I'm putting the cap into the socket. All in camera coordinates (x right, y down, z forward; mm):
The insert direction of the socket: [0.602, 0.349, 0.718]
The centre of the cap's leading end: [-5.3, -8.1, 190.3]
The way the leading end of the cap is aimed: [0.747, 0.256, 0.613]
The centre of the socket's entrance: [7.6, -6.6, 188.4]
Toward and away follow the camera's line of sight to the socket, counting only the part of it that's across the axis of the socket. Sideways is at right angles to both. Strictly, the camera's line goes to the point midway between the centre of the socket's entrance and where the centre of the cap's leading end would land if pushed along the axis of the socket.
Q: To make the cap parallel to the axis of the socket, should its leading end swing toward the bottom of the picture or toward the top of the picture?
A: Down

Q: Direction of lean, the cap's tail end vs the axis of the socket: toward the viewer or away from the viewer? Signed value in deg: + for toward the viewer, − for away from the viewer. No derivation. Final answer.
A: -7

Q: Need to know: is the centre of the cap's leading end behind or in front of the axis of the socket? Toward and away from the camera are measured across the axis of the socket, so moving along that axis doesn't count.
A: Behind

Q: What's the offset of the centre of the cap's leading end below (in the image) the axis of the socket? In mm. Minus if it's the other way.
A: 6
